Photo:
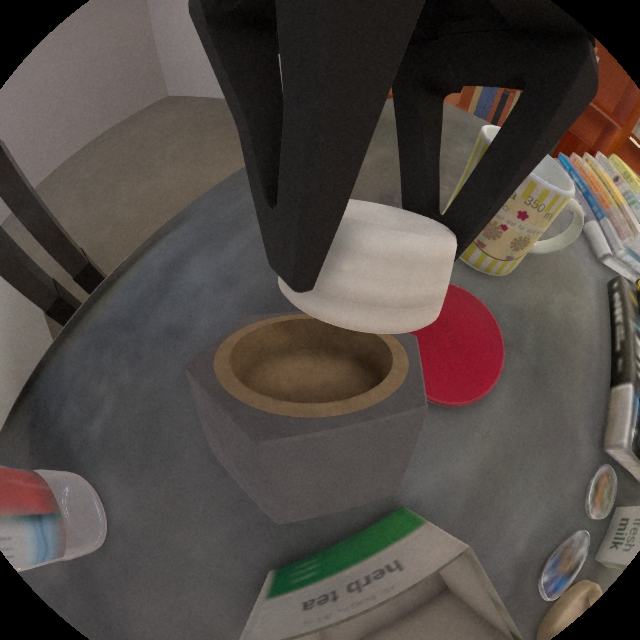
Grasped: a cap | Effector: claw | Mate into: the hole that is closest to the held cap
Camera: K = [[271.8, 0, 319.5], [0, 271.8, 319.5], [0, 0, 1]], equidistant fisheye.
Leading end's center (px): (360, 289)
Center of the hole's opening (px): (311, 350)
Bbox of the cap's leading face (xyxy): [278, 259, 438, 337]
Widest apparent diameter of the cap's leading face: 164 px
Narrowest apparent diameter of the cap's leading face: 71 px
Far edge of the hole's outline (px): (317, 318)
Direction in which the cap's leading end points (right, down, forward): [-0.11, 0.84, 0.53]
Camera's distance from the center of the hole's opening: 7.7 cm
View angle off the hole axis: 60°
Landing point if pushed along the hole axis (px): (355, 350)
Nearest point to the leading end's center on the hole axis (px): (311, 288)

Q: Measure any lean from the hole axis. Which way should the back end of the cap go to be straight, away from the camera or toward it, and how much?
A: Away from the camera, 9 degrees.
